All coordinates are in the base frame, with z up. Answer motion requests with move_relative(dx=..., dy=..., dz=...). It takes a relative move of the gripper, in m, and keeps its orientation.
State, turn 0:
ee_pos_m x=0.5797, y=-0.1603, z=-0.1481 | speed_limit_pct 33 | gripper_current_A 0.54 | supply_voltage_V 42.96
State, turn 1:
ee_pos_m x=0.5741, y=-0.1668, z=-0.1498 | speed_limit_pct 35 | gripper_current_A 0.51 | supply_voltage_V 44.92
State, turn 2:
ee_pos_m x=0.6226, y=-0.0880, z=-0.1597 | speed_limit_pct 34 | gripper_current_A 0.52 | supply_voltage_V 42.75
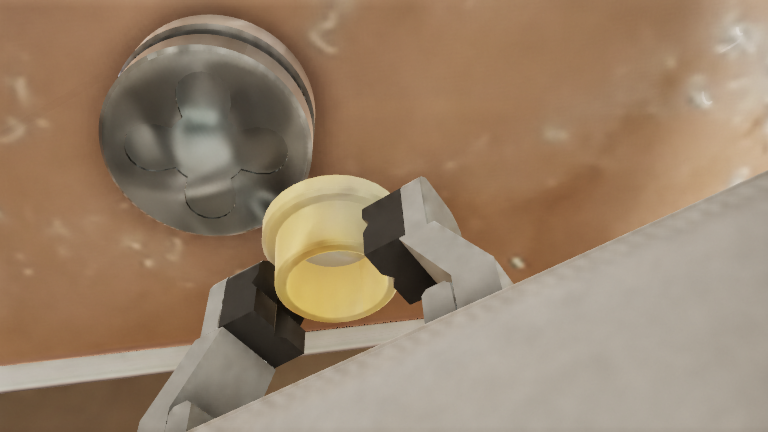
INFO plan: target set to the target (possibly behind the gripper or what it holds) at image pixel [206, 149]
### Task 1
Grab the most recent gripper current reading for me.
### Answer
0.52 A
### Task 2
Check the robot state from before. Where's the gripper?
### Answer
x=0.6226, y=-0.0880, z=-0.1597
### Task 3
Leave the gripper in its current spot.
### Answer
move_relative(dx=0.0000, dy=0.0000, dz=0.0000)
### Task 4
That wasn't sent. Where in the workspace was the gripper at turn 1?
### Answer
x=0.5741, y=-0.1668, z=-0.1498
